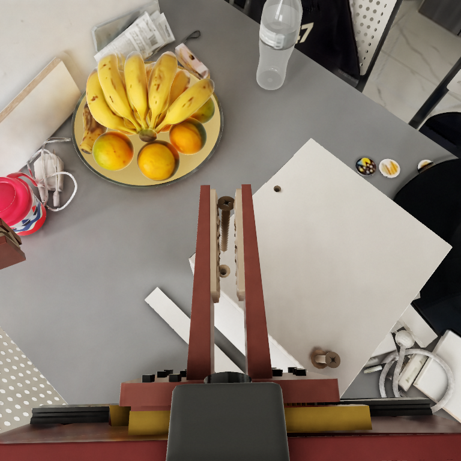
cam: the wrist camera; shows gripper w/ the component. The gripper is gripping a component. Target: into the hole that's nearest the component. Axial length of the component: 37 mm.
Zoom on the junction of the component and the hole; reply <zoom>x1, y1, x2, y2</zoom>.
<zoom>180, 220, 280, 320</zoom>
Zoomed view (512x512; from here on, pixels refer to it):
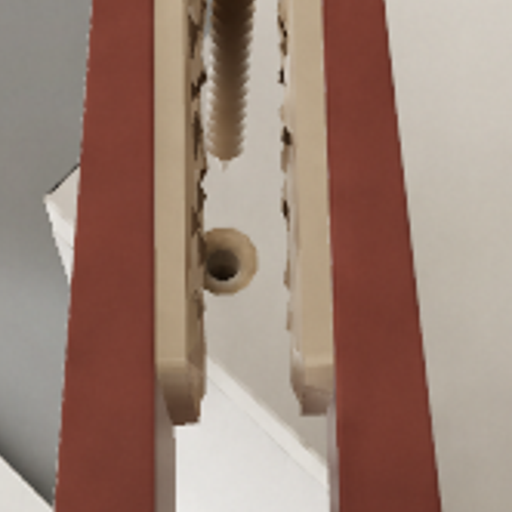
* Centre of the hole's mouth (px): [223, 260]
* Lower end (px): [223, 172]
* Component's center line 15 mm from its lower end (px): [229, 77]
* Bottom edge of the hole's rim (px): [223, 290]
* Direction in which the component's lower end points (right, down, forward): [-0.05, 0.59, 0.80]
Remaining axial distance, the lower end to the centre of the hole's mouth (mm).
Can't tell exactly from nearly end-on: about 26 to 47 mm. A look from the side would settle it.
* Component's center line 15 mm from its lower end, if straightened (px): [226, 125]
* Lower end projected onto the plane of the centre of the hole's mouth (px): [220, 257]
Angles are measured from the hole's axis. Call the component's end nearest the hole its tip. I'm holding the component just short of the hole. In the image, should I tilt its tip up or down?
Up
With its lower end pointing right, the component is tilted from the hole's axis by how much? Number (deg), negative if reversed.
-1
